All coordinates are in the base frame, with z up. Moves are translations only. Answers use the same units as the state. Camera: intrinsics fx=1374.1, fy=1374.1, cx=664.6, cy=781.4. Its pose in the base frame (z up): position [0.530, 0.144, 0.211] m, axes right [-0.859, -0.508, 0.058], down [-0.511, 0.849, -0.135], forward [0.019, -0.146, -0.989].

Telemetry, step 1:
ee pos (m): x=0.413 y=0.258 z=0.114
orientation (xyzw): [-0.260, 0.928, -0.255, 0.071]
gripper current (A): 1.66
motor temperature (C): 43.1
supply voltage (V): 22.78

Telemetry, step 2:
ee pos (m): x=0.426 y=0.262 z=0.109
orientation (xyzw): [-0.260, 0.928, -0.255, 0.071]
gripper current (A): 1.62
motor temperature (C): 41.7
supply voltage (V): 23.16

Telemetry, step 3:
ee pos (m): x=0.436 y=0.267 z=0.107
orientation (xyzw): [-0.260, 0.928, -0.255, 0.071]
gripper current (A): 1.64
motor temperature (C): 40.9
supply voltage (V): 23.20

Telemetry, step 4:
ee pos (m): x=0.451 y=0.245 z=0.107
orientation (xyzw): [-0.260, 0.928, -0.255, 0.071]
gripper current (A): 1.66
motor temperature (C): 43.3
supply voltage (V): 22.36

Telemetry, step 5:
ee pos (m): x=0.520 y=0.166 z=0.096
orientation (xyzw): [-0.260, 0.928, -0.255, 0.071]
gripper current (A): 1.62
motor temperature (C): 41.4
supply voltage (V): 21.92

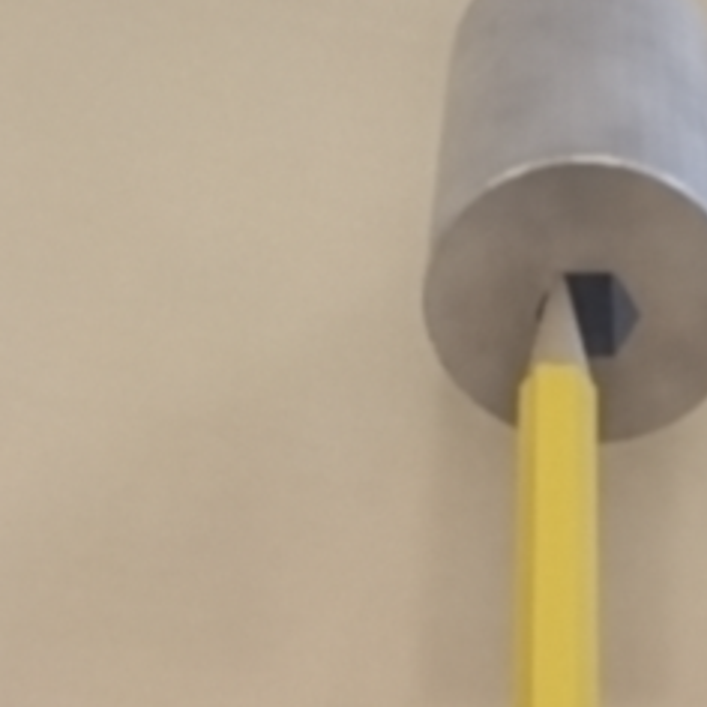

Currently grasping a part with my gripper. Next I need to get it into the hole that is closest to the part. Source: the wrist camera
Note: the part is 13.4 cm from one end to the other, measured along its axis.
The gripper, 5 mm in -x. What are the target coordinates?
x=0.515 y=0.166 z=0.096

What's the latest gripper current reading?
1.62 A

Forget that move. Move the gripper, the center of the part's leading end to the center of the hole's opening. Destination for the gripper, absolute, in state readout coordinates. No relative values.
x=0.516 y=0.166 z=0.089
